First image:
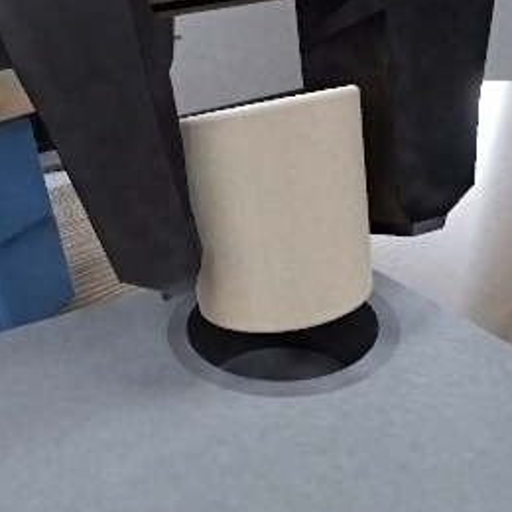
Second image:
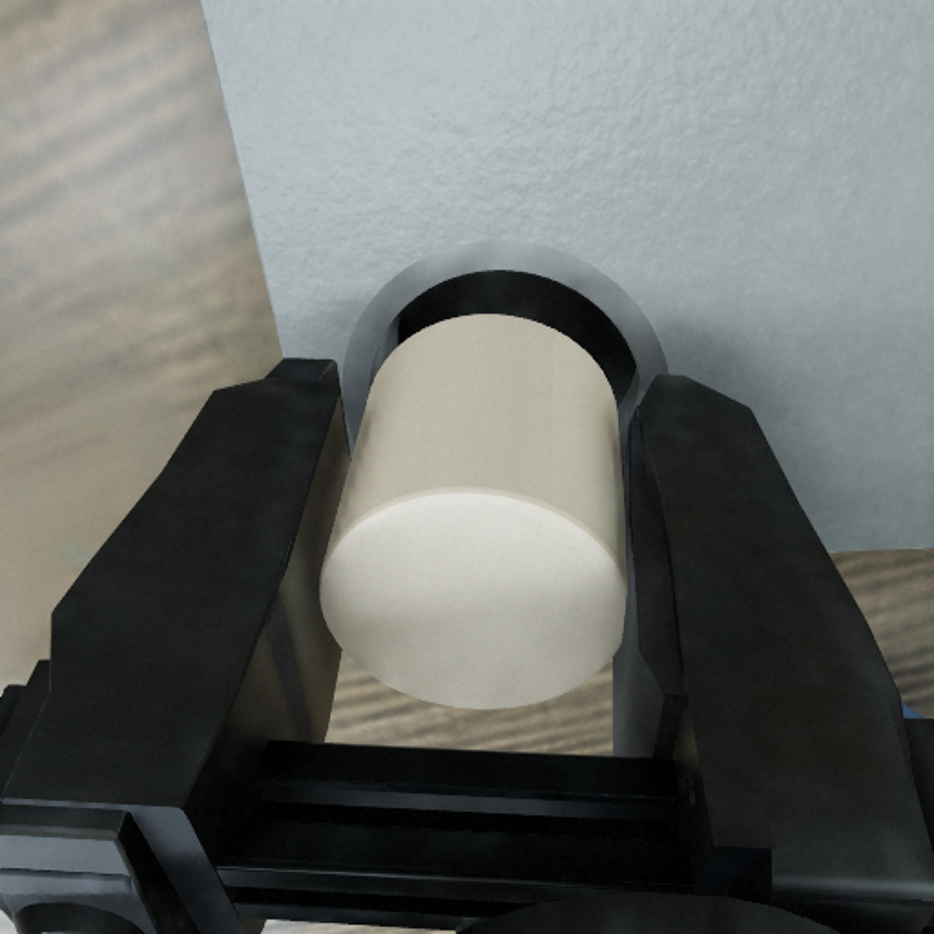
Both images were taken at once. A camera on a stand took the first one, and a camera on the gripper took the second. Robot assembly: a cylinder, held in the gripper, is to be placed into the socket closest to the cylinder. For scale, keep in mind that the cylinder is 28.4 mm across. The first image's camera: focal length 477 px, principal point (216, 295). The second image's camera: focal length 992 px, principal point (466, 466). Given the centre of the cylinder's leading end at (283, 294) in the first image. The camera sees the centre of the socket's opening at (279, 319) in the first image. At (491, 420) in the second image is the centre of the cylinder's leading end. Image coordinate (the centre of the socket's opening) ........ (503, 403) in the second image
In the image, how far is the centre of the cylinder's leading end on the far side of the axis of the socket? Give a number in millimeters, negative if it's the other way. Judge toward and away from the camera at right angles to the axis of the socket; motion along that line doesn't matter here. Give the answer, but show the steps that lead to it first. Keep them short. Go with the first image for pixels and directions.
The first image: leading end at (283, 294), socket at (279, 319)
The second image: leading end at (491, 420), socket at (503, 403)
Let g be the gap along the axis, d the offset away from the first image's camera, and s the offset to the right in the first image
s ≈ 0.7 mm
In the first image it looks 4.2 mm out along the axis: 0.84 g + 0.55 d = 4.2
In the second image it looks 2.3 mm out along the axis: 0.43 g + 0.88 d - 0.19 s = 2.3
Solving: g = 4.7 mm, d = 0.5 mm
=> 0.5
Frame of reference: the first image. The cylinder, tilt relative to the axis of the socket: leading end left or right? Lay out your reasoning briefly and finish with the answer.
Leading end at (283, 294)
20 mm back along its center line: (266, 173)
If it were straight, that would be at (282, 176)
The difference has a component of 15.8 px left
At about 6.76 px/mm, that's 15.8 / 6.76 = 2.3 mm
Its rear end leans asin(2.3 / 20) = 7° that way, so its leading end points right
=> Right
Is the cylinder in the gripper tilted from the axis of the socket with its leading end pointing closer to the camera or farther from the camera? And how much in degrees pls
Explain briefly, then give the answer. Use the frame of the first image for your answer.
If it were straight, the cylinder would be seen about 60° from end-on
It's seen about 68° from end-on
Its rear end leans 68 - 60 = 8° farther from the camera, so its leading end points closer to the camera
=> 8° closer
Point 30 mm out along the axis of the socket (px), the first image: (276, 139)
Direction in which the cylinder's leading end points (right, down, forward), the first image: [0.18, 0.91, 0.36]
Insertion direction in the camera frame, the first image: [0.08, 0.86, 0.50]
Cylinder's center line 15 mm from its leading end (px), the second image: (483, 506)
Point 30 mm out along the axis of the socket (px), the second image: (470, 539)
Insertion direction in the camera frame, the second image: [0.13, -0.47, 0.87]
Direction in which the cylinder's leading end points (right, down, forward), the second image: [0.08, -0.62, 0.78]
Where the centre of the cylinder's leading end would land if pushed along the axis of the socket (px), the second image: (496, 403)
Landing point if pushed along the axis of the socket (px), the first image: (284, 317)
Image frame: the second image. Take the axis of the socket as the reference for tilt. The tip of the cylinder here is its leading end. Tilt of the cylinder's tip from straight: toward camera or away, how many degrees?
Toward, 9°
